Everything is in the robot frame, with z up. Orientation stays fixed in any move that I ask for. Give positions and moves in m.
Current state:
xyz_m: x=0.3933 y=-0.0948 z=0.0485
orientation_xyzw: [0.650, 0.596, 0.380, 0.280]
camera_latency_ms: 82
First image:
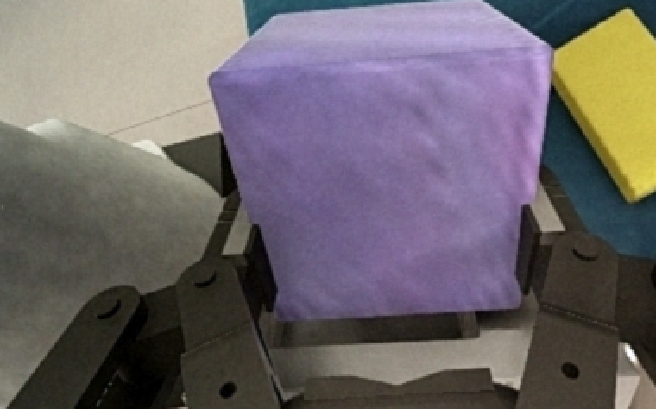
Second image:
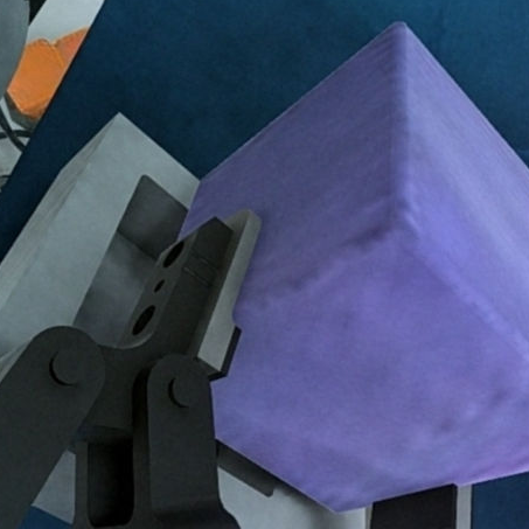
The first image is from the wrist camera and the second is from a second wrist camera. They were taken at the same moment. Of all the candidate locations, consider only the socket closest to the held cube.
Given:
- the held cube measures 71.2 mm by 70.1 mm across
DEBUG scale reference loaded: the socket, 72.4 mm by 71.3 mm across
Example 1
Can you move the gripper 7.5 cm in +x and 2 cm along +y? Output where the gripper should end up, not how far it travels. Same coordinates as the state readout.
x=0.4683 y=-0.0748 z=0.0485
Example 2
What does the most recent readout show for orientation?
[0.650, 0.596, 0.380, 0.280]
